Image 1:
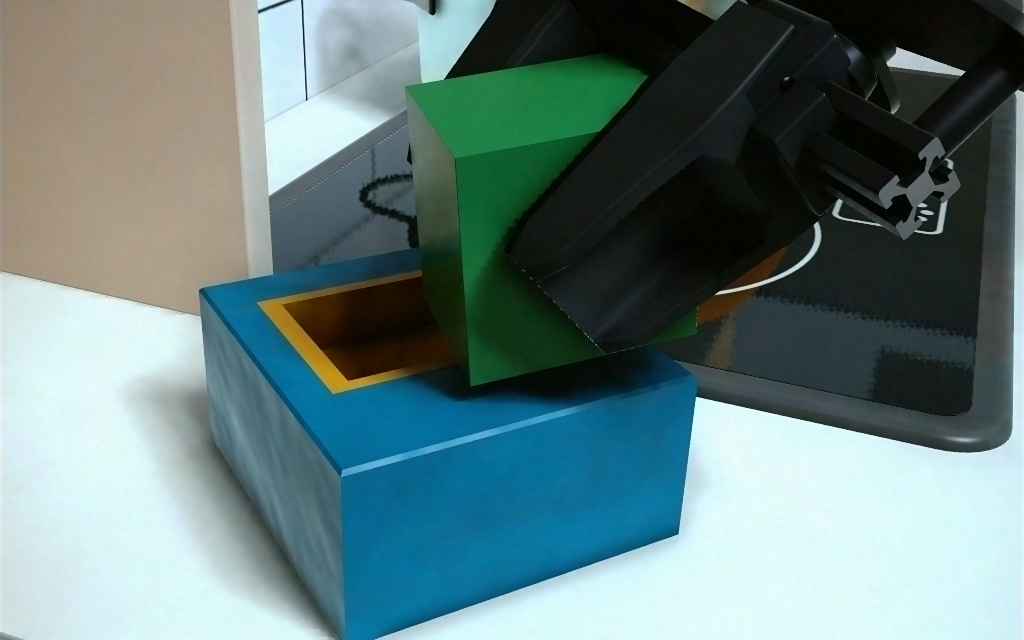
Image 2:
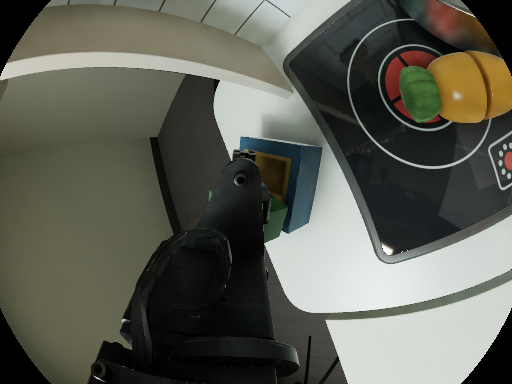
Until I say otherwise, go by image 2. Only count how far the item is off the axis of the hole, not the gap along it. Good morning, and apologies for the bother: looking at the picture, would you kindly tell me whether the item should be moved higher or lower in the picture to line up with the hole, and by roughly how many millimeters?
Higher, by 24.9 mm
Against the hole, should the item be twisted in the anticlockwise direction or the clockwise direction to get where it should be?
anticlockwise
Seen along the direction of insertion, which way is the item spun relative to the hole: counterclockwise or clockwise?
It's spun clockwise.
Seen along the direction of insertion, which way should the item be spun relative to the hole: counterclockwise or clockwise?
It should be spun counterclockwise.
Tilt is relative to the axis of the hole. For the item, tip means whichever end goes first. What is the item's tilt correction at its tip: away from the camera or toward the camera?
The tip needs 8° away from the camera.
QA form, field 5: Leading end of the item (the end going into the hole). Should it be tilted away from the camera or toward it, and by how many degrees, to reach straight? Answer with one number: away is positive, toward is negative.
8°
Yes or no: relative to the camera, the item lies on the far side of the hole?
No
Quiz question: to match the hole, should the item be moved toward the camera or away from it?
Away from it
